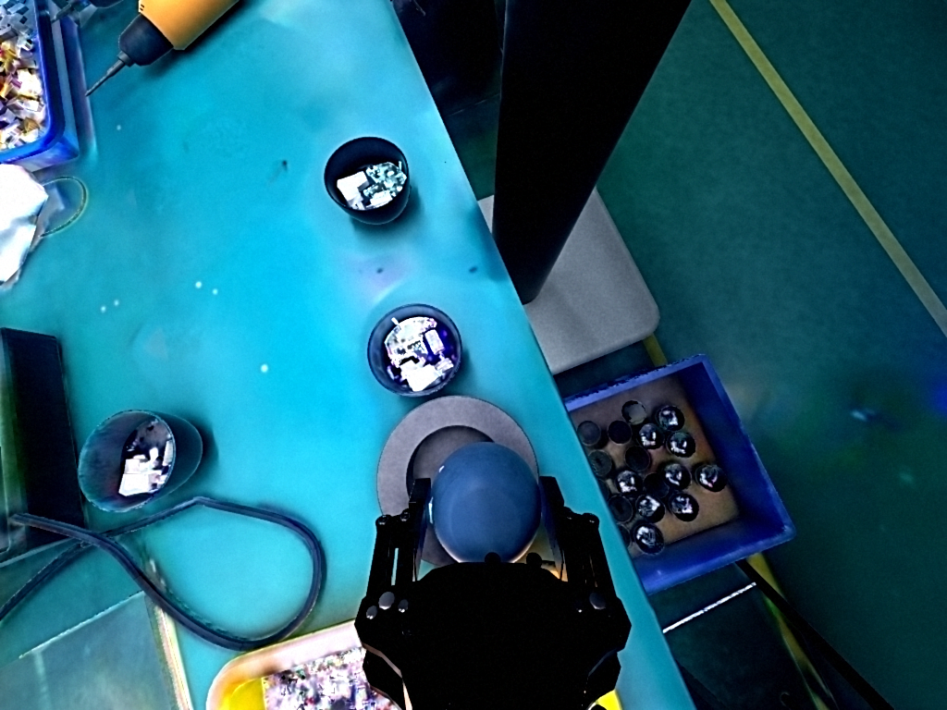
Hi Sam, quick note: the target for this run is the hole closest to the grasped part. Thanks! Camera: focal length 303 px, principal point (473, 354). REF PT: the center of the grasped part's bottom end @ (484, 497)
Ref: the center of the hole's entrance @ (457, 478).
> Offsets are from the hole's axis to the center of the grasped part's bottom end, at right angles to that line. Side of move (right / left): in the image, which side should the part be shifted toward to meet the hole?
Left
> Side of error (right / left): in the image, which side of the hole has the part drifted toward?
Right
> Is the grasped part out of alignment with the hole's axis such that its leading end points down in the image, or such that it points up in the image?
Up
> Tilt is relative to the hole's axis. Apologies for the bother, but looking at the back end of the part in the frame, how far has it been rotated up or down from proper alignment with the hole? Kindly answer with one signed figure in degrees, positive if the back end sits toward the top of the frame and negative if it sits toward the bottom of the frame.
-4°
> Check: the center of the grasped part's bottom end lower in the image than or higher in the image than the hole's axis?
Lower
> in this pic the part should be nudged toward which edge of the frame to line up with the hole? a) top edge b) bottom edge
a
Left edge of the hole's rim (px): (405, 477)
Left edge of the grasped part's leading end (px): (430, 497)
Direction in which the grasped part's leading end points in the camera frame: [0.01, 0.10, 0.99]
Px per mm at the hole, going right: 1.6
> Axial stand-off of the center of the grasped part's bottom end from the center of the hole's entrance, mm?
Can't tell exactly when looking along the axis: probably 5 to 26 mm. A look from the side would help.
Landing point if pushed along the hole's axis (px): (484, 490)
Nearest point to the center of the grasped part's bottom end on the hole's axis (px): (455, 483)
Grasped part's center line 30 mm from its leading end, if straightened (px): (485, 515)
